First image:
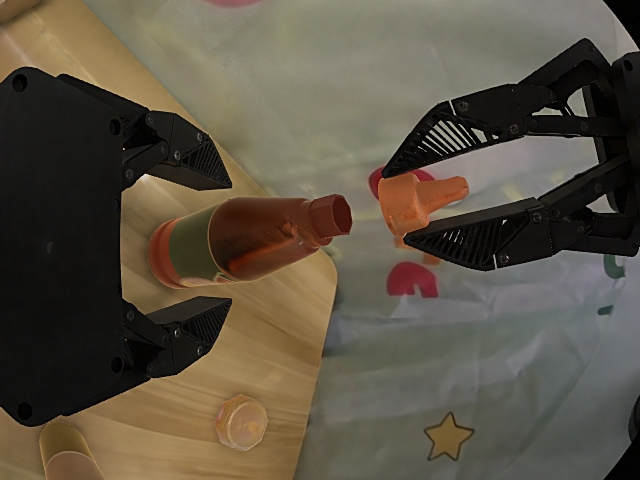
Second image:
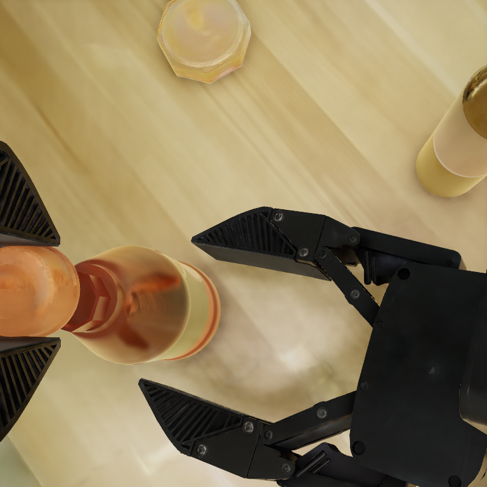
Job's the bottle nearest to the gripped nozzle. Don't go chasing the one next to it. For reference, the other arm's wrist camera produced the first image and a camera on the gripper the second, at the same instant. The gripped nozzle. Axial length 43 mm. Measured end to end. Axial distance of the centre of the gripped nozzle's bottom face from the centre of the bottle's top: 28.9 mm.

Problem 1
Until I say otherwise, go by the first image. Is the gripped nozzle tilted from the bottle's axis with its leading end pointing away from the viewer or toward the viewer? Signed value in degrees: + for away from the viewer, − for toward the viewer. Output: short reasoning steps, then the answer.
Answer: If it were straight, the gripped nozzle would be seen about 72° from end-on
It's seen about 73° from end-on
Its rear end leans 73 - 72 = 1° away from the viewer, so its leading end points toward the viewer
Final answer: -1
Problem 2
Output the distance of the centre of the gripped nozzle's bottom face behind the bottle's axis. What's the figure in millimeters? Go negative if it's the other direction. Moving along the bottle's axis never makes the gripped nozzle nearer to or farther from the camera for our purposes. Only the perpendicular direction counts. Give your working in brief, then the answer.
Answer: The first image: leading end at [390, 207], bottle at [342, 214]
The second image: leading end at [35, 290], bottle at [68, 300]
Let g be the gap along the axis, d the offset away from the first image's camera, and s the offset downward in the first image
s ≈ 1.9 mm
In the first image it looks 25.8 mm out along the axis: 0.89 g + 0.46 d = 25.8
In the second image it looks 11.2 mm out along the axis: 0.38 g + 0.93 d - 0.01 s = 11.2
Solving: g = 28.8 mm, d = 0.3 mm
Final answer: 0.3
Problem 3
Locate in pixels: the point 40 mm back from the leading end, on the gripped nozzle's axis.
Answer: [463, 187]
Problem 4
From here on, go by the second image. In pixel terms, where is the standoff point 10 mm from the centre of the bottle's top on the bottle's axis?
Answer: [58, 298]
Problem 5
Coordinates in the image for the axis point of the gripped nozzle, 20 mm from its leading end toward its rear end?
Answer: [5, 290]
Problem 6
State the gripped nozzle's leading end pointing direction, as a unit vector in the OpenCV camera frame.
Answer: [0.12, 0.07, 0.99]
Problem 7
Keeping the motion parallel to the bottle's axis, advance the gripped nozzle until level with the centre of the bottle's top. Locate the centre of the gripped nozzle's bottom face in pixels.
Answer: [68, 295]
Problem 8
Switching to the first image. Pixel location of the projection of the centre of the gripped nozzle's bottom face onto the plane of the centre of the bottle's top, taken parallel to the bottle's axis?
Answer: [343, 217]
